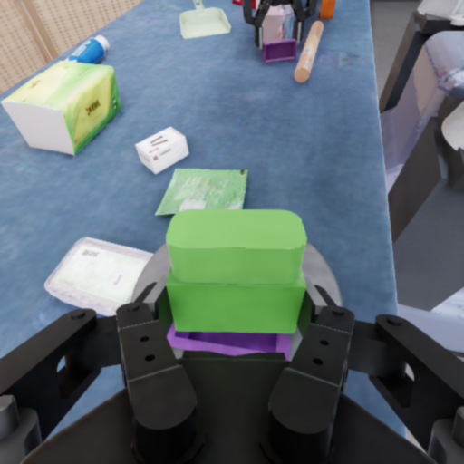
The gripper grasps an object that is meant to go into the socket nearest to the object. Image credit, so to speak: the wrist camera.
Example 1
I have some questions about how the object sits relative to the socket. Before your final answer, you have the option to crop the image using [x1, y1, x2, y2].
[70, 180, 340, 450]
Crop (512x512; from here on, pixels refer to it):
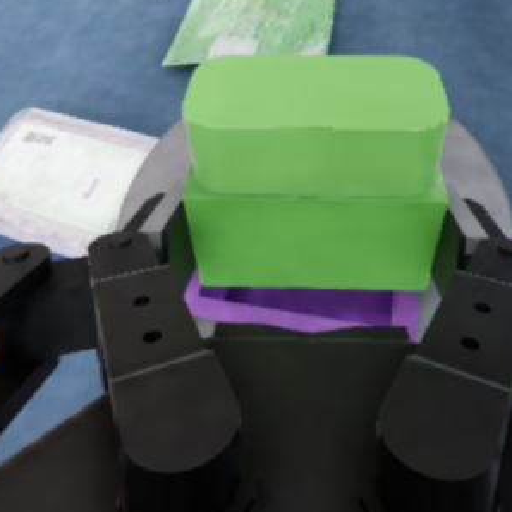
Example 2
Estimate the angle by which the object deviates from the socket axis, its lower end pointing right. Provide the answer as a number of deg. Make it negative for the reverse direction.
-5
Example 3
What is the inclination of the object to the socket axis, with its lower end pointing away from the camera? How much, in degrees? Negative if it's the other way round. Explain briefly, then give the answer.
If it were straight, the object would be seen about 26° from end-on
It's seen about 41° from end-on
Its rear end leans 41 - 26 = 15° away from the camera, so its lower end points toward the camera
Final answer: -15
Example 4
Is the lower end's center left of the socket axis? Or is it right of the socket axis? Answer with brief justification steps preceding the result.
Lower end at (314, 201), socket at (310, 218)
Gap along the axis ≈ 21.7 mm
Pushed straight in, it lands at (318, 227)
Its miss has a component of 6.0 px right
Scale that way ≈ 2.72 px/mm
Offset = 6.0 / 2.72 = 2.2 mm
Final answer: Right
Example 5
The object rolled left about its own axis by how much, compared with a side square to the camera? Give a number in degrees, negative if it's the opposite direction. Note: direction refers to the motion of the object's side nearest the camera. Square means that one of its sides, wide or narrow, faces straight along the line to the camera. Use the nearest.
1
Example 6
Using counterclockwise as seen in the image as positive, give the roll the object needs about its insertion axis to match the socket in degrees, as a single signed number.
-9
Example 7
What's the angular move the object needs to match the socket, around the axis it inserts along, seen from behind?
9 degrees clockwise
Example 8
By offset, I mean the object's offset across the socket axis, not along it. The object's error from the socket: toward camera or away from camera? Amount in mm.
Toward camera, 4.0 mm.
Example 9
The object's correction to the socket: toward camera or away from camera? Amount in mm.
Away from camera, 4.0 mm.
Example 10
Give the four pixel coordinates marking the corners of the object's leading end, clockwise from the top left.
(232, 135), (400, 138), (426, 291), (201, 286)
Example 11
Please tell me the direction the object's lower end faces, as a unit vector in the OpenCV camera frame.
[0.00, 0.79, 0.61]
